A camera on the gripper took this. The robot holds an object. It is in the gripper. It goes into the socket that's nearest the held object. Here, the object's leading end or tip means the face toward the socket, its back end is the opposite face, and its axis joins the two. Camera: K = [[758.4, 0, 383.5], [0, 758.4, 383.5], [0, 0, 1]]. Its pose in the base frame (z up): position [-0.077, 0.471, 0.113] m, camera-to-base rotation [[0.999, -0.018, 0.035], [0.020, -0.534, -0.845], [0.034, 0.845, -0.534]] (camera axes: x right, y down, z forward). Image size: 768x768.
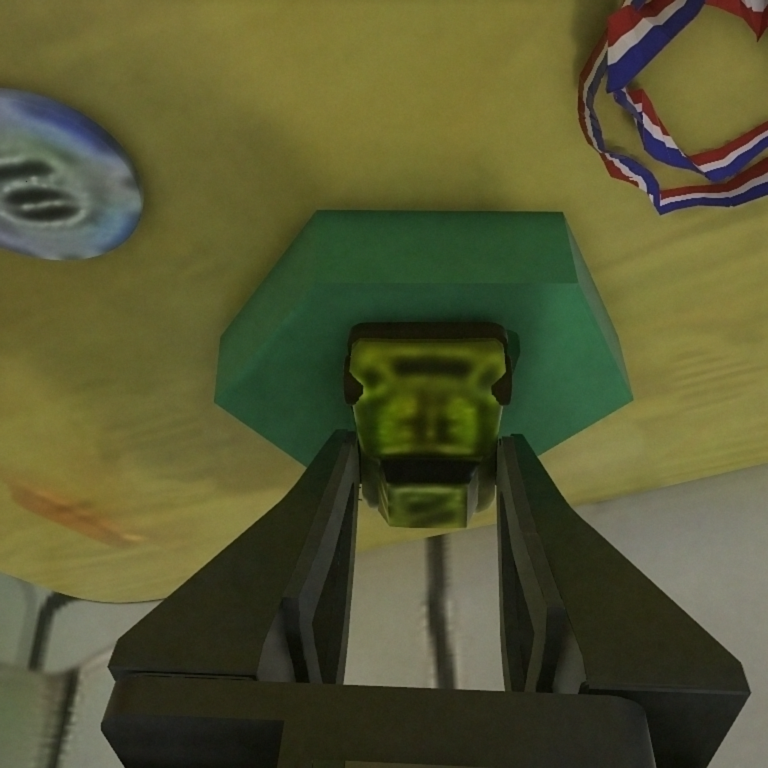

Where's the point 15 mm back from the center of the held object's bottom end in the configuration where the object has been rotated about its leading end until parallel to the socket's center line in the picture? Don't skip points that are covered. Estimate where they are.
[432, 465]
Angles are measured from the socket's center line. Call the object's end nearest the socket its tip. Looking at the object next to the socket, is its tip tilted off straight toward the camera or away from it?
Its tip is tilted off away from the camera.
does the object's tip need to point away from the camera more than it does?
no
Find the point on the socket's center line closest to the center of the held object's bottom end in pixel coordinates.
[428, 419]
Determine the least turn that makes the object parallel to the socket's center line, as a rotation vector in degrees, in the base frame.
[8, 5, 0]
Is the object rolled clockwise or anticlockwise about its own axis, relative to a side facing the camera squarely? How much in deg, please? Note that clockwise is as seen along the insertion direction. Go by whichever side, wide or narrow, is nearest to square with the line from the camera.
1 deg anticlockwise
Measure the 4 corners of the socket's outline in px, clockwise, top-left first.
[351, 329], [528, 329], [483, 458], [349, 460]
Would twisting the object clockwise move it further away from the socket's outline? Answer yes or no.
No
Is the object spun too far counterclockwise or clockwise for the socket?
Counterclockwise
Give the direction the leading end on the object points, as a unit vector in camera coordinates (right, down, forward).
[0.05, -0.77, 0.64]
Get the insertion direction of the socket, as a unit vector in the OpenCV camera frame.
[-0.03, -0.85, 0.53]
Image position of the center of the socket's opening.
[427, 403]
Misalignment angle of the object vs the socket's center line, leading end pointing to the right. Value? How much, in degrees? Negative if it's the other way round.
4
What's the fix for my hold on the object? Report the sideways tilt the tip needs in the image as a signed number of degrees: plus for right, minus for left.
-4°
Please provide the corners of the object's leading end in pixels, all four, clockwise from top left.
[342, 318], [513, 317], [495, 475], [362, 474]
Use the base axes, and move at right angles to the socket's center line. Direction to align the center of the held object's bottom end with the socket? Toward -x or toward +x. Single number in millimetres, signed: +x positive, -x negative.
0.5
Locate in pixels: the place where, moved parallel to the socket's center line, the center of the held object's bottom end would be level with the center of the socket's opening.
[426, 389]
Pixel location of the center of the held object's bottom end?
[428, 406]
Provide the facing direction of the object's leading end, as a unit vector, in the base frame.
[0.08, -0.13, -0.99]
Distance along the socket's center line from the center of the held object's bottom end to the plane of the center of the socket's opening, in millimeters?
4.5 mm
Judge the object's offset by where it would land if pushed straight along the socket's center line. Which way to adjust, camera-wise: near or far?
Far.
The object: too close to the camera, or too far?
Too close
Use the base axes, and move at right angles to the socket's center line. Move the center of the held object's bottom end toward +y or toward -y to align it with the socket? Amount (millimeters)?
6.3 mm -y
